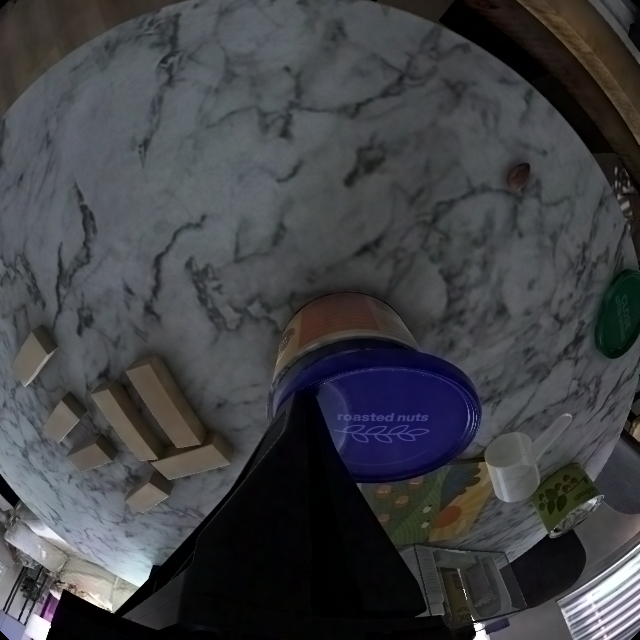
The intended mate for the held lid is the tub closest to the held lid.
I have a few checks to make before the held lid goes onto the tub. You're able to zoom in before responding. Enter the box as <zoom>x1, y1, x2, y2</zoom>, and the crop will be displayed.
<zoom>120, 220, 510, 610</zoom>
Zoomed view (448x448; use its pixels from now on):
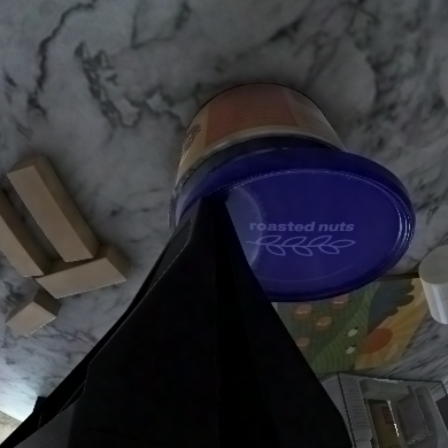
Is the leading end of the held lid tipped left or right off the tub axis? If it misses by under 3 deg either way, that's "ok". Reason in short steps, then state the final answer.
Leading end at (297, 236)
10 mm back along its center line: (298, 259)
If it were straight, that would be at (301, 255)
The difference has a component of 4.1 px left
At about 2.85 px/mm, that's 4.1 / 2.85 = 1.4 mm
Its back end leans asin(1.4 / 10) = 8° that way, so its leading end points right
Answer: Right
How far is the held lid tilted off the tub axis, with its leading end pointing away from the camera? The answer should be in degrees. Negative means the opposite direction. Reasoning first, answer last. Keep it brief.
Leading end at (297, 236)
10 mm back along its center line: (298, 259)
If it were straight, that would be at (301, 255)
The difference has a component of 3.3 px farther from the camera
At about 1.88 px/mm, that's 3.3 / 1.88 = 1.8 mm
Its back end leans asin(1.8 / 10) = 10° that way, so its leading end points closer to the camera
Answer: -10
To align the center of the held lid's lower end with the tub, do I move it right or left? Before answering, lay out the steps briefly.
Leading end at (297, 236), tub at (272, 226)
Gap along the axis ≈ 13.0 mm
Pushed straight on, it lands at (291, 215)
Its miss has a component of 21.3 px right
Scale that way ≈ 2.48 px/mm
Offset = 21.3 / 2.48 = 8.6 mm
Answer: Left
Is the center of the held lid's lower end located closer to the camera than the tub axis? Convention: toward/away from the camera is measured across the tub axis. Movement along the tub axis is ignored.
Yes
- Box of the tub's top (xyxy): [166, 133, 370, 291]
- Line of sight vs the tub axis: 41 deg
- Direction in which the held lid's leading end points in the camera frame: [0.08, -0.56, 0.82]
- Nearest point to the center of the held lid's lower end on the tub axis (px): (276, 248)
